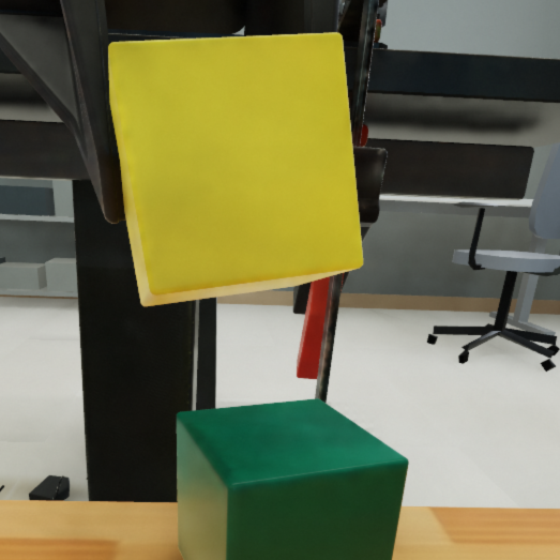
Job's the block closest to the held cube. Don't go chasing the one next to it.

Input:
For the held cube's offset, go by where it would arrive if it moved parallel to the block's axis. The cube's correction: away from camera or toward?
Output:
Toward the camera.
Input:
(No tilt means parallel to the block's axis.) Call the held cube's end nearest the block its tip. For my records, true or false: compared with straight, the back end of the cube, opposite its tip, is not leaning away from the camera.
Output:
False
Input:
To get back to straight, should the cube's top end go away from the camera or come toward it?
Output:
Toward
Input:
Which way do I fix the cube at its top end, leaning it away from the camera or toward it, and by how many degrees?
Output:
Toward the camera, 10°
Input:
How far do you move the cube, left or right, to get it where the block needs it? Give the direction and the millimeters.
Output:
9 mm right
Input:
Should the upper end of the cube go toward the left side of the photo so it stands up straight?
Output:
No
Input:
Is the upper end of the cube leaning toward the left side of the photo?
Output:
Yes
